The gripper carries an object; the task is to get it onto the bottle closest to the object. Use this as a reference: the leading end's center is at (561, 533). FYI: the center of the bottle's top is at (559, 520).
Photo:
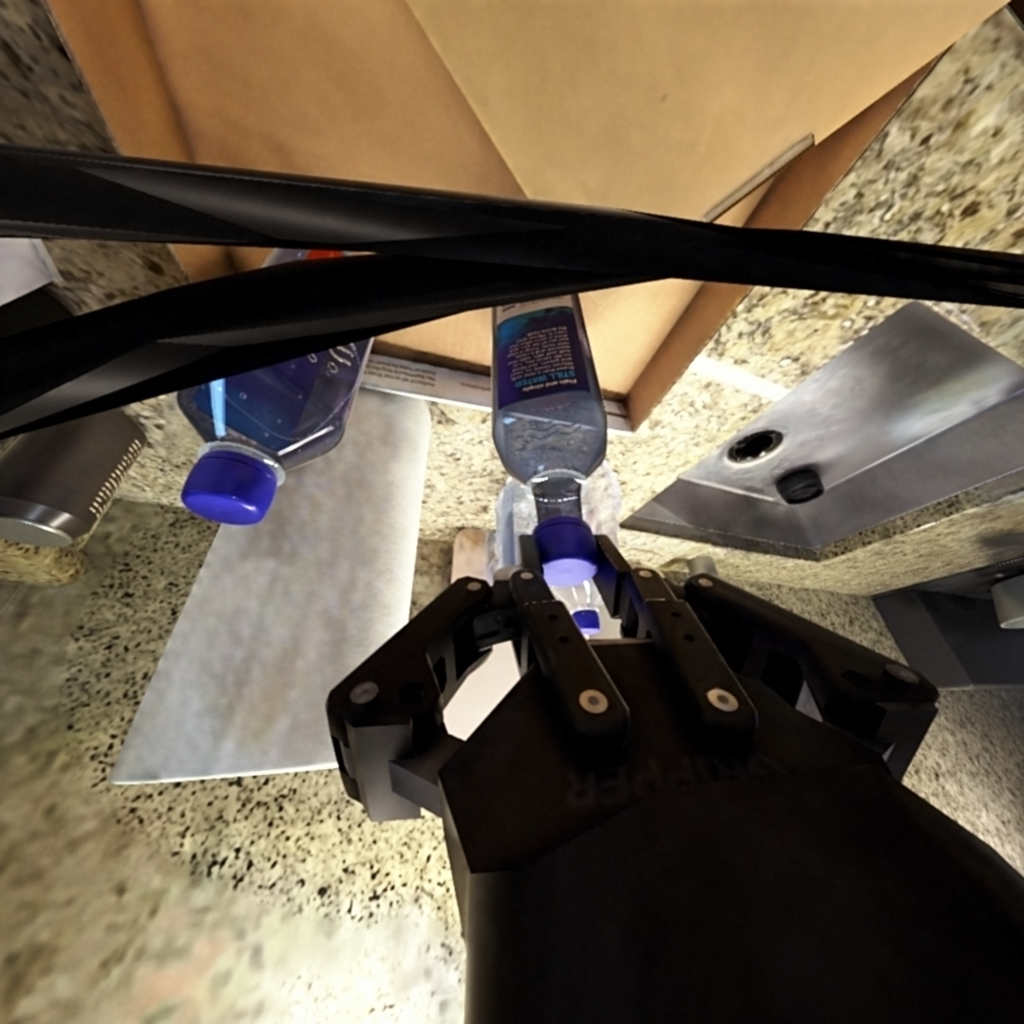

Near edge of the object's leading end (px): (558, 515)
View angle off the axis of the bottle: 61 degrees
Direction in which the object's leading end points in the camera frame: [-0.01, -0.78, 0.62]
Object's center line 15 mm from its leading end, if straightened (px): (564, 562)
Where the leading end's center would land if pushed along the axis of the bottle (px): (559, 520)
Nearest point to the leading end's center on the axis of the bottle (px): (561, 533)
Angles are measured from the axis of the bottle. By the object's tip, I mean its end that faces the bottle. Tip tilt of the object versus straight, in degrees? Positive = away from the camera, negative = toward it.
+8°
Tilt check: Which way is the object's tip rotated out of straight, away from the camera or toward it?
The tip is rotated 8° away from the camera.
